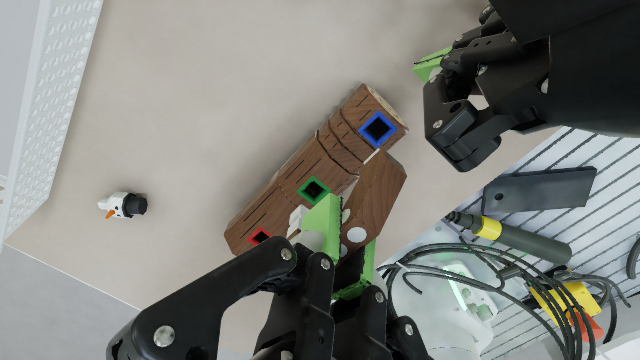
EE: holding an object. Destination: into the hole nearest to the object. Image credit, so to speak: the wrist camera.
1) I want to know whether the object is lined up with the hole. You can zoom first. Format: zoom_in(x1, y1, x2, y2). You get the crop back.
zoom_in(250, 150, 360, 260)
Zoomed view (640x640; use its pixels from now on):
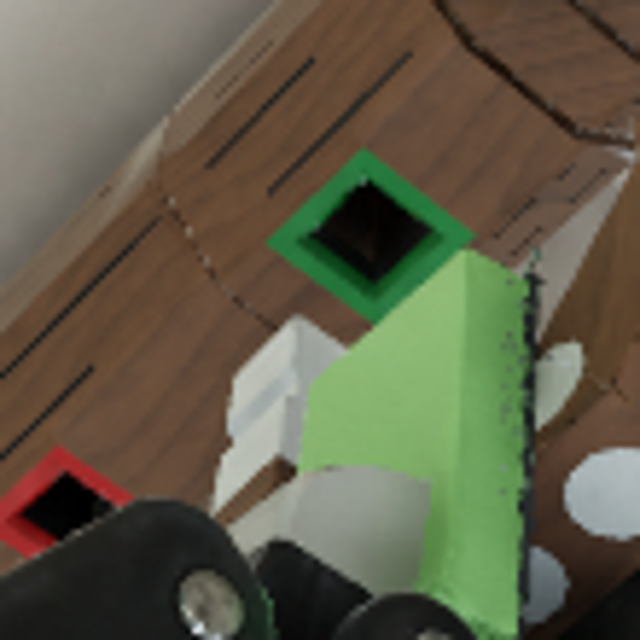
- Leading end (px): (305, 356)
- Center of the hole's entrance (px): (370, 239)
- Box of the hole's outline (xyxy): [299, 177, 441, 298]
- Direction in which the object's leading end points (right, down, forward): [0.02, -0.49, 0.87]
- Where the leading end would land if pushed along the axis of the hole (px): (324, 205)

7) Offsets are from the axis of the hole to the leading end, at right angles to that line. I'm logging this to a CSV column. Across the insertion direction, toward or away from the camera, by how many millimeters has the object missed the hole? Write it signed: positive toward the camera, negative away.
5

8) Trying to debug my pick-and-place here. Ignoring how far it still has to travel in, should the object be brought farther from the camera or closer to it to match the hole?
Farther
